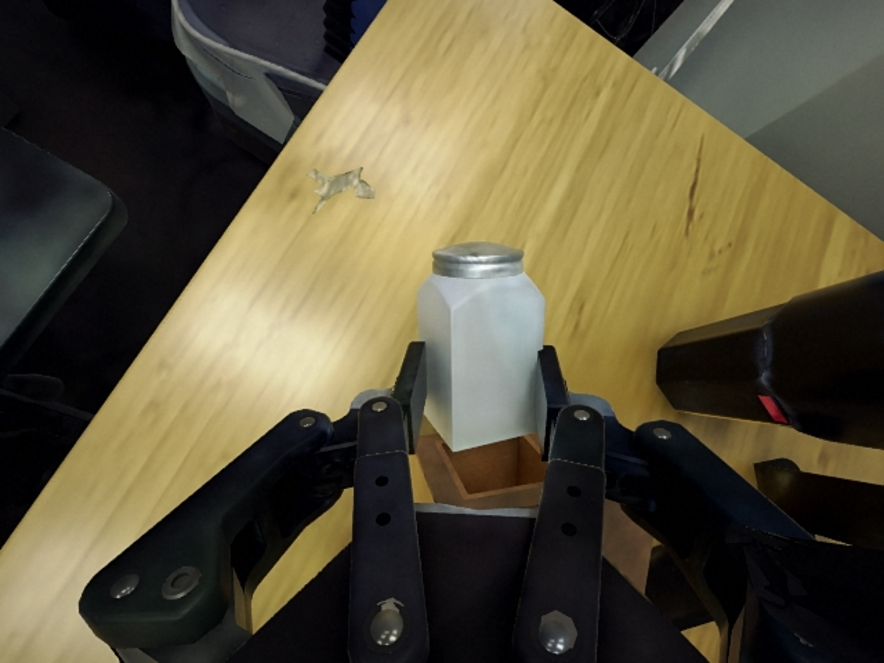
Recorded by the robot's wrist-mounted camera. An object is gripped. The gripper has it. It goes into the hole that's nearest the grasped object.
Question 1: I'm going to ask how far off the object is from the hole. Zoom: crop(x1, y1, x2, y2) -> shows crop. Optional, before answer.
crop(320, 170, 690, 540)
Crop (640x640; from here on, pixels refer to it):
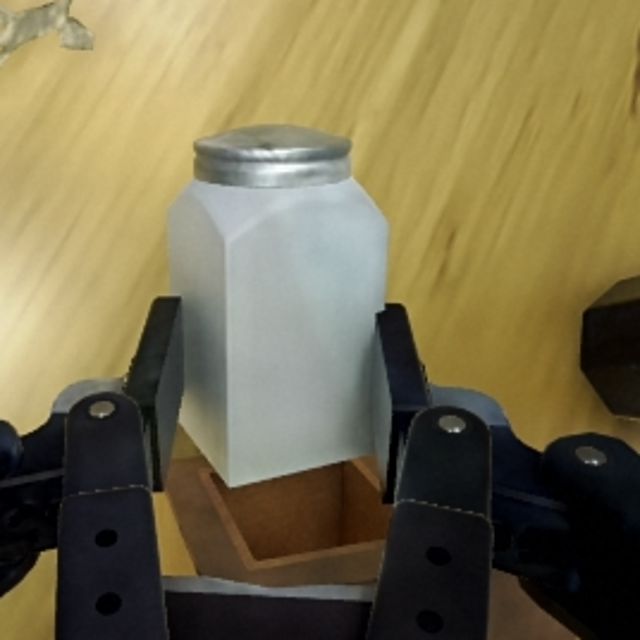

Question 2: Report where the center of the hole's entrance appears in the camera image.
(305, 501)

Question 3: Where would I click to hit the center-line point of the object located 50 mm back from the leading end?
(271, 214)

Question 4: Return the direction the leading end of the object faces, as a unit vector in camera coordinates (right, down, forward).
[0.02, 0.96, 0.29]

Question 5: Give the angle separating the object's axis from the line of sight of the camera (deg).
61°

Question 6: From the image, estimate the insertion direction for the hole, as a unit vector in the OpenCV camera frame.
[0.00, 0.96, 0.26]

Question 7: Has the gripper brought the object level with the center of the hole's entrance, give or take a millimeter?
No

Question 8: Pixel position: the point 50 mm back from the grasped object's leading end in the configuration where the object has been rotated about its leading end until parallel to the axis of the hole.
(276, 213)

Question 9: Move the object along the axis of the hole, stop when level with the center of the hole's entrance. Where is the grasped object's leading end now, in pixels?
(268, 499)

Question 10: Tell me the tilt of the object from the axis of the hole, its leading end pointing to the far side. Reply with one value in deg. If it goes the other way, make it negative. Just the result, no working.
1

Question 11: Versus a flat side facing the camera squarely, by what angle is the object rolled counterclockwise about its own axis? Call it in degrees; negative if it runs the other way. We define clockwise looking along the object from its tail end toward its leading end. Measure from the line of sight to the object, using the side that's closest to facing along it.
26

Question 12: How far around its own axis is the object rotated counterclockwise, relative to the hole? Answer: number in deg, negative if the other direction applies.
6

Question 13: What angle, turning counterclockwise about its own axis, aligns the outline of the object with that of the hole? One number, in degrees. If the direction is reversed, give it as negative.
-6

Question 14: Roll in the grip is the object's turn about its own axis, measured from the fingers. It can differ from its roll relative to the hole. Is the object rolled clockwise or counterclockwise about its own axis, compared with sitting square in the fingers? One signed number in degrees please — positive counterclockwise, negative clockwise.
27

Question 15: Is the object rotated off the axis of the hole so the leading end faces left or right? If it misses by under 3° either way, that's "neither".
neither

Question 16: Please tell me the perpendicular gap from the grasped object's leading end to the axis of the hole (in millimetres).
8 mm
